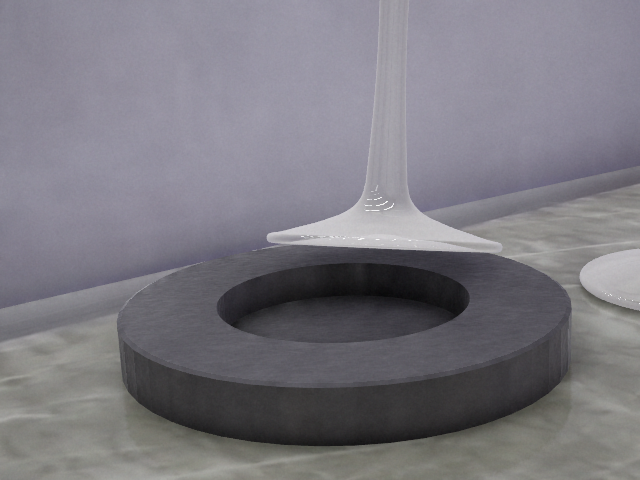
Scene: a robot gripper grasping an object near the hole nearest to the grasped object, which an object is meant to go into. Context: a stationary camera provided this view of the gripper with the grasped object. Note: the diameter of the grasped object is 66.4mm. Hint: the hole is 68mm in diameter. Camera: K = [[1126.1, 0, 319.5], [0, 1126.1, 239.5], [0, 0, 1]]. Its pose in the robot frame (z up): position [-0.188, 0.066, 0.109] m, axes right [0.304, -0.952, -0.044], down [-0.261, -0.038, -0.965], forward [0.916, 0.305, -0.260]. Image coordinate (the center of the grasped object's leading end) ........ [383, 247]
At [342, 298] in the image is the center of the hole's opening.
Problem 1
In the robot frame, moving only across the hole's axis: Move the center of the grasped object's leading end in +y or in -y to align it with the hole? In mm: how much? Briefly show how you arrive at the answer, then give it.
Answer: Move right ≈ -11.8 mm, along [0.28, -0.96, 0.00]
Move away from the camera ≈ -18.5 mm, along [0.96, 0.28, 0.00]
y: -11.8 × -0.96 + -18.5 × 0.28 = 6.1 mm
=> 6.1 mm +y

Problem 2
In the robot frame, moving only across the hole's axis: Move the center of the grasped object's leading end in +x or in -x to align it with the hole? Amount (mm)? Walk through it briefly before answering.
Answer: Move right ≈ -11.8 mm, along [0.28, -0.96, 0.00]
Move away from the camera ≈ -18.5 mm, along [0.96, 0.28, 0.00]
x: -11.8 × 0.28 + -18.5 × 0.96 = -21.1 mm
=> 21.1 mm -x

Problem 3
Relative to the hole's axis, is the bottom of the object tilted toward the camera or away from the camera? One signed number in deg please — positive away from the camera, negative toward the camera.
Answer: -15

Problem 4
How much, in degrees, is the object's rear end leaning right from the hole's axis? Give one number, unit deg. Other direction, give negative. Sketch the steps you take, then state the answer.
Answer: Bottom at [383, 247]
50 mm back along its center line: [391, 71]
If it were straight, that would be at [378, 70]
The difference has a component of 14.9 px right
At about 3.61 px/mm, that's 14.9 / 3.61 = 4.1 mm
Its rear end leans asin(4.1 / 50) = 5° that way, so its bottom points left
=> 5

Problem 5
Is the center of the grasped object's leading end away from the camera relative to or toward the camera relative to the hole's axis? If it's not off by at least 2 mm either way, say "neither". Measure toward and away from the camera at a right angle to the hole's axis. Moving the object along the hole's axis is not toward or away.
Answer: away

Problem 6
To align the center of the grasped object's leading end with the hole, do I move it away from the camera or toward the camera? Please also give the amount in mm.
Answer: 18.5 mm toward

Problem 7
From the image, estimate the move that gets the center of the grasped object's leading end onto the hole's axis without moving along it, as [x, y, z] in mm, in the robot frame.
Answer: [-21.0, 6.2, 0.0]

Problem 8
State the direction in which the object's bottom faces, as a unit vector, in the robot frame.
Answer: [-0.27, 0.01, -0.96]

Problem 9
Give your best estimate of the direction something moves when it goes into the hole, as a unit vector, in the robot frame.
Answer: [0.00, 0.00, -1.00]
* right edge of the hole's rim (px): [469, 294]
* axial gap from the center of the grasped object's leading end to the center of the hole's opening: 8.7 mm
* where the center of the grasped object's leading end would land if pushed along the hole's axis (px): [384, 277]
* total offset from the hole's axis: 21.9 mm
